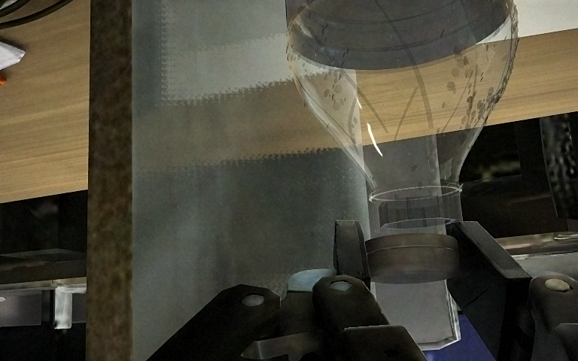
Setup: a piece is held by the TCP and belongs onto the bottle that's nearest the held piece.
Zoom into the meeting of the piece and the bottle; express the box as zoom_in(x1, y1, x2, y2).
zoom_in(310, 160, 480, 330)
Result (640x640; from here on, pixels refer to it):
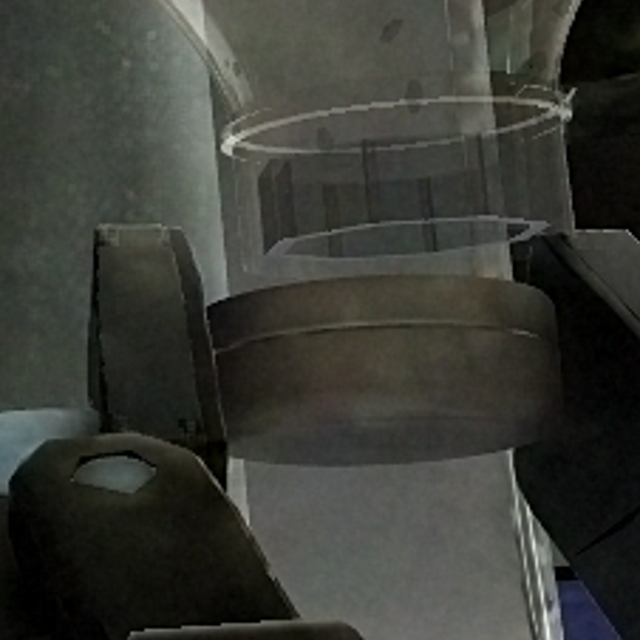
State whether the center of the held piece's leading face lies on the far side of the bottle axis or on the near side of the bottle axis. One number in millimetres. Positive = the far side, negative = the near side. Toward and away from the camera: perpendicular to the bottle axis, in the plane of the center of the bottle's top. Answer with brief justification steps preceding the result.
Leading end at (368, 313), bottle at (405, 240)
Gap along the axis ≈ 5.1 mm
Pushed straight on, it lands at (361, 244)
Its miss has a component of 0.5 px to the far side
Scale that way ≈ 1.78 px/mm
Offset = 0.5 / 1.78 = 0.3 mm
So: 0.3
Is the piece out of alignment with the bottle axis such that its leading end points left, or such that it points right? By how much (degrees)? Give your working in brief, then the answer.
Leading end at (368, 313)
10 mm back along its center line: (379, 449)
If it were straight, that would be at (382, 450)
The difference has a component of 2.9 px left
At about 14.08 px/mm, that's 2.9 / 14.08 = 0.2 mm
Its tail end leans asin(0.2 / 10) = 1° that way, so its leading end points right
So: Right, 1°
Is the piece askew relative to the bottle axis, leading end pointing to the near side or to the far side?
Far side
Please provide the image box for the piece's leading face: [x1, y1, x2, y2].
[188, 272, 554, 347]
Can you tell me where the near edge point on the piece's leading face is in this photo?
(362, 274)
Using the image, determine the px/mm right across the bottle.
13.9
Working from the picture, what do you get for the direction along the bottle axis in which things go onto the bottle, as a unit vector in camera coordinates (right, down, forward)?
[-0.06, -0.97, 0.22]
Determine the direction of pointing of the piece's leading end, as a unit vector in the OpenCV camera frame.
[-0.02, -0.95, 0.31]
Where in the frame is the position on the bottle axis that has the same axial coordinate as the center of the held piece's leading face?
(413, 308)
